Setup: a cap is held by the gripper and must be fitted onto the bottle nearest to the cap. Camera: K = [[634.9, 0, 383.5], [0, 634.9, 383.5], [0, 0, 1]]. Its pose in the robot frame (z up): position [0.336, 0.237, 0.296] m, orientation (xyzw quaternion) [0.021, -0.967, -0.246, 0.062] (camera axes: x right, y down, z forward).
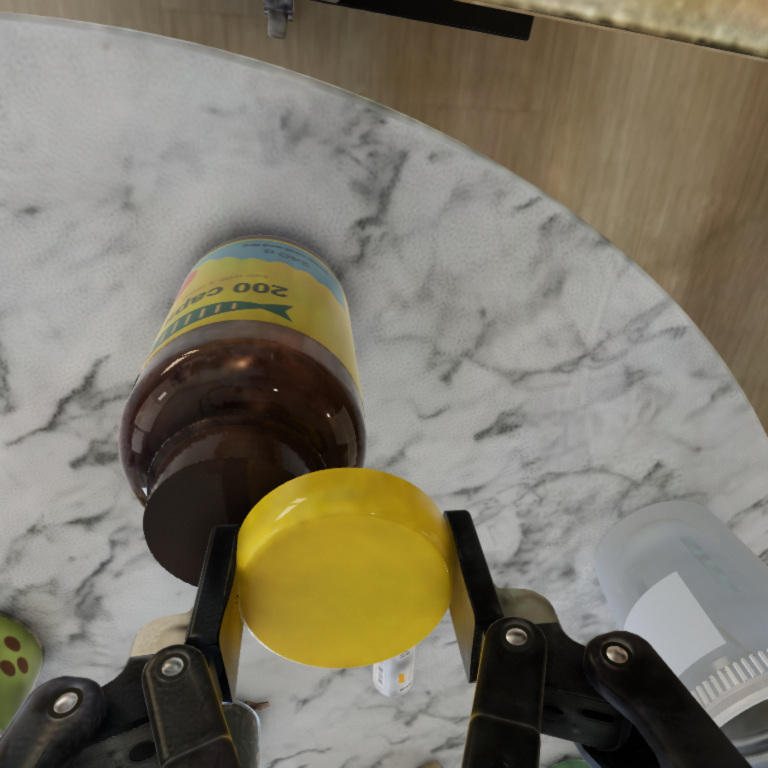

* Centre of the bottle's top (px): (235, 530)
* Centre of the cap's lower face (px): (344, 554)
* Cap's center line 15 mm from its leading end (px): (346, 598)
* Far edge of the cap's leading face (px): (337, 629)
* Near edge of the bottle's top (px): (233, 456)
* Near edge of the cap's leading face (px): (351, 466)
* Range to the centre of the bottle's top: 18.5 cm
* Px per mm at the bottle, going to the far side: 2.8
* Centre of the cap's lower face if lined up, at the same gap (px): (230, 562)
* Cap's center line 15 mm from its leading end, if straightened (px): (347, 598)
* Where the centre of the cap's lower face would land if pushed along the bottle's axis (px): (341, 522)
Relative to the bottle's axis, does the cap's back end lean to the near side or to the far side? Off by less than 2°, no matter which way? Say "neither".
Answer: neither
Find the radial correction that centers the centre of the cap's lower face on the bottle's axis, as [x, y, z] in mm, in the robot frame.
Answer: [29.4, 2.0, 0.0]
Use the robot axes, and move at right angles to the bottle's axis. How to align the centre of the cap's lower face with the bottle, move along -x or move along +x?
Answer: +x
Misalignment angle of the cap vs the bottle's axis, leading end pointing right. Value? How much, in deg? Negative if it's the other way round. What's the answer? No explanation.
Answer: 1
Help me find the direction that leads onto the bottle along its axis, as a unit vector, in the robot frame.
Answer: [0.00, 0.00, -1.00]
